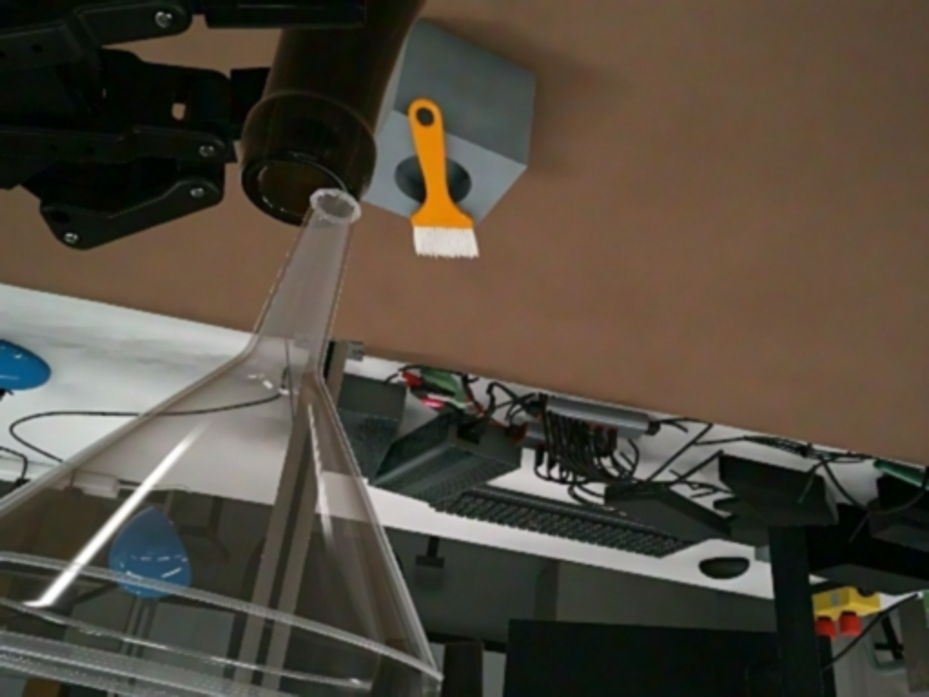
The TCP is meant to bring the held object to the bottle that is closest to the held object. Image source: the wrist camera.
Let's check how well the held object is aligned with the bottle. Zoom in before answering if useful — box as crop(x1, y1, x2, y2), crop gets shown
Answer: crop(200, 150, 440, 390)
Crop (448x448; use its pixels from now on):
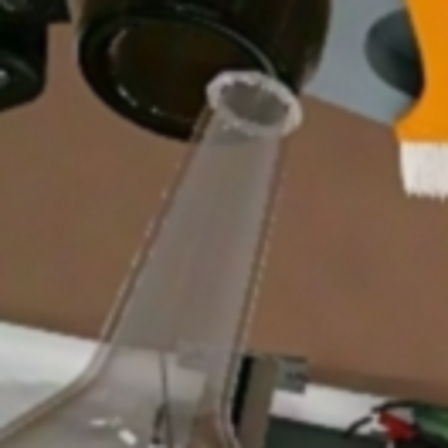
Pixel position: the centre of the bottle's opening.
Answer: (185, 79)
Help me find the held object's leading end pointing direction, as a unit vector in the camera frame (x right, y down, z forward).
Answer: [0.19, -0.86, 0.48]
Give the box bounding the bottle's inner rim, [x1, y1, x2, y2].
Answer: [107, 26, 262, 128]
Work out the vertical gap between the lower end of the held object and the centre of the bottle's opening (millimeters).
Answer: 1.6 mm
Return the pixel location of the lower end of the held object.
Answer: (256, 99)
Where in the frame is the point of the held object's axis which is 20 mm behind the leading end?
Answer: (213, 225)
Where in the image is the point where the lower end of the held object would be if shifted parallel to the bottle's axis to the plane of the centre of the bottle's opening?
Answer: (258, 89)
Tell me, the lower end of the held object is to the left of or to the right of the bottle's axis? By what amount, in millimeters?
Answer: Right, 9.2 mm
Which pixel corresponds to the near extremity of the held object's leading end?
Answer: (264, 71)
